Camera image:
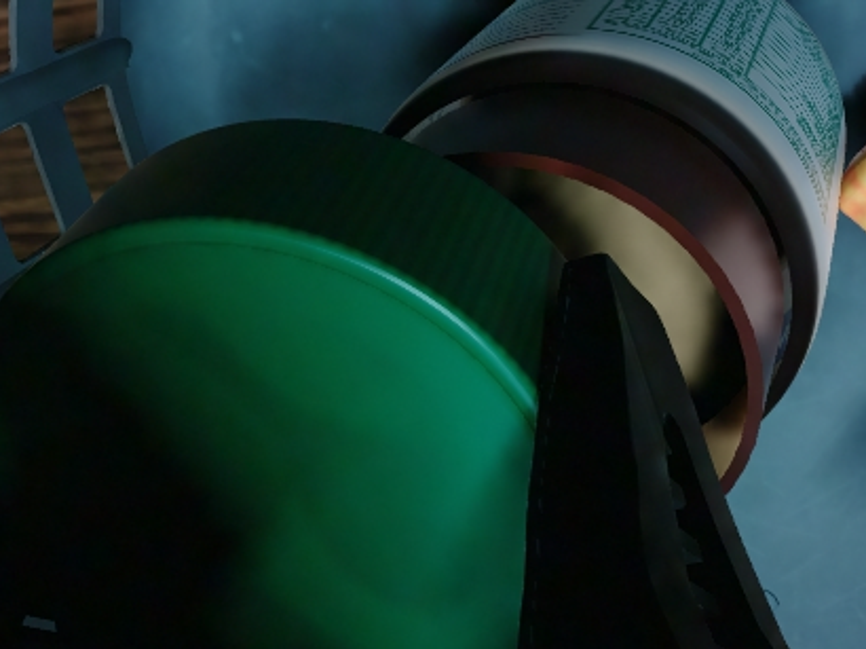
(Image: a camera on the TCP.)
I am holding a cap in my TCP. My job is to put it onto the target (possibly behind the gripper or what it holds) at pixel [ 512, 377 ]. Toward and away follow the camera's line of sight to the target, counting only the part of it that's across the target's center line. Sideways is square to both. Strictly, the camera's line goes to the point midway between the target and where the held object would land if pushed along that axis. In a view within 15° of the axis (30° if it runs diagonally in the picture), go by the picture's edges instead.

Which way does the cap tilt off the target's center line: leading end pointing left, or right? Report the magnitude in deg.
7° left

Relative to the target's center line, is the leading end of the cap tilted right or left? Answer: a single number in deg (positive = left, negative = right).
7

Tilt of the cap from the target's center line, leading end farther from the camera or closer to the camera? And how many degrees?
4° farther
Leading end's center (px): (324, 398)
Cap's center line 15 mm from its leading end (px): (284, 476)
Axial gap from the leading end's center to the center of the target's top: 16.5 mm
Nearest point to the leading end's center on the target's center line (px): (470, 454)
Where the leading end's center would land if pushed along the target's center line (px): (378, 329)
